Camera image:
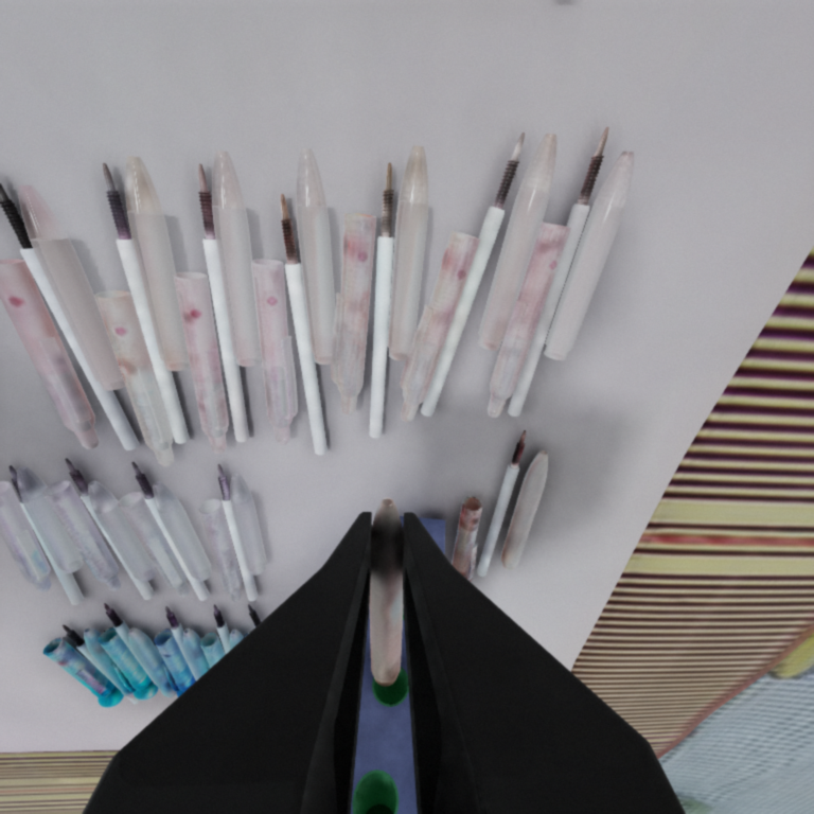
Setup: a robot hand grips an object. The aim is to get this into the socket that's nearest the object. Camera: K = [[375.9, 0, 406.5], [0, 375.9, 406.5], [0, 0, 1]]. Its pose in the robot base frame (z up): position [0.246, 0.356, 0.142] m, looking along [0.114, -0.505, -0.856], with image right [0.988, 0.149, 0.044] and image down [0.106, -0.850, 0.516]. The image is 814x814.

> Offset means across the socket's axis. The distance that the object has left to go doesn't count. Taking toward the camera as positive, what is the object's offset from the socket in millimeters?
-3 mm
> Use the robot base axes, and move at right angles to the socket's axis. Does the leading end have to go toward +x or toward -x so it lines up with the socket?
+x
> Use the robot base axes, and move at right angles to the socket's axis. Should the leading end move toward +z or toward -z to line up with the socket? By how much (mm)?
+z, 3 mm
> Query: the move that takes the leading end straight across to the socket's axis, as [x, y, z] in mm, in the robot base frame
[1.9, 0.3, 3.1]
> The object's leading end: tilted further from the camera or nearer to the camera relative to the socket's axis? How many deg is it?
nearer, 1.9°
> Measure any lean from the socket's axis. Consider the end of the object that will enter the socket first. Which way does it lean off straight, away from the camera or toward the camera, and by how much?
Toward the camera, 1.9°
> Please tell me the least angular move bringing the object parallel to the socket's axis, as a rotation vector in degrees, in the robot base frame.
[2, 0, 1]
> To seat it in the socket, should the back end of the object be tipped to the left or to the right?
left
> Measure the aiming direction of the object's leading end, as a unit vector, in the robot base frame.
[0.12, -0.99, 0.03]
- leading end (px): (385,672)
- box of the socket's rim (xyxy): [373, 665, 407, 704]
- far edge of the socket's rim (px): (390,665)
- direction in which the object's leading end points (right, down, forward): [-0.03, 0.87, 0.49]
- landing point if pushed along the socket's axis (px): (385,675)
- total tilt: 2.4°
